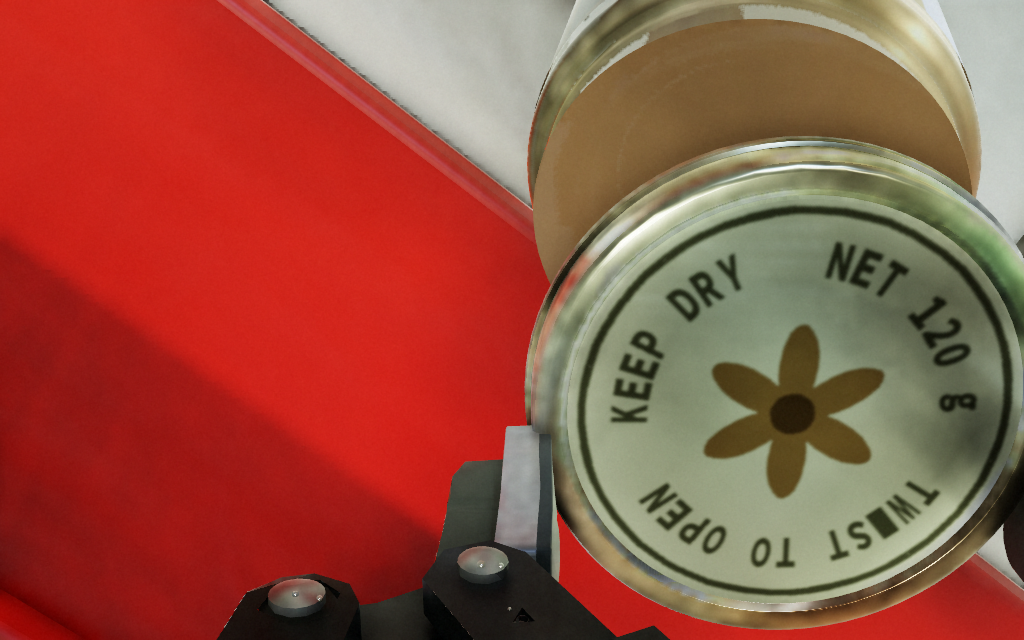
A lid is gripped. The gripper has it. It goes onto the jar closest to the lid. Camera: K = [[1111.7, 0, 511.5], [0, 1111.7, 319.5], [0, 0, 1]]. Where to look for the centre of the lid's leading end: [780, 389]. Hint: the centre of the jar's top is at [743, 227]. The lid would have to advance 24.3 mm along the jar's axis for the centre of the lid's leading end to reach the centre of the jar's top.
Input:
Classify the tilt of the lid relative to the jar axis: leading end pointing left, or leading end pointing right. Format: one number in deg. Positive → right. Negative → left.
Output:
-10

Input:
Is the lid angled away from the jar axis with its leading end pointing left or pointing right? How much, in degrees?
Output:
10° left

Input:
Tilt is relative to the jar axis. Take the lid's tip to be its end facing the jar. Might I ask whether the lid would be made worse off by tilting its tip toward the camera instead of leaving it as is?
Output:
No

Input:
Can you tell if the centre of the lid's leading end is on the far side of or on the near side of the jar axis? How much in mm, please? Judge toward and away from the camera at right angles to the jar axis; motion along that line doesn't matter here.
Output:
13 mm to the far side

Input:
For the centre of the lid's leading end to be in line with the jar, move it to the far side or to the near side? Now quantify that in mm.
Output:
13 mm to the near side

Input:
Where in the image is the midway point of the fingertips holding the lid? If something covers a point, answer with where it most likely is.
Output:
[769, 471]

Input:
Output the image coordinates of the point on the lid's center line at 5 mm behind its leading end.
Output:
[787, 404]

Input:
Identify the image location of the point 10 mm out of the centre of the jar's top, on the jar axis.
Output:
[743, 260]

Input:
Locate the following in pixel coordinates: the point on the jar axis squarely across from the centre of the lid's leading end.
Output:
[741, 314]

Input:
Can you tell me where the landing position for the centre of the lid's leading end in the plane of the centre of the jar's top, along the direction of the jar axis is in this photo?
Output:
[778, 297]
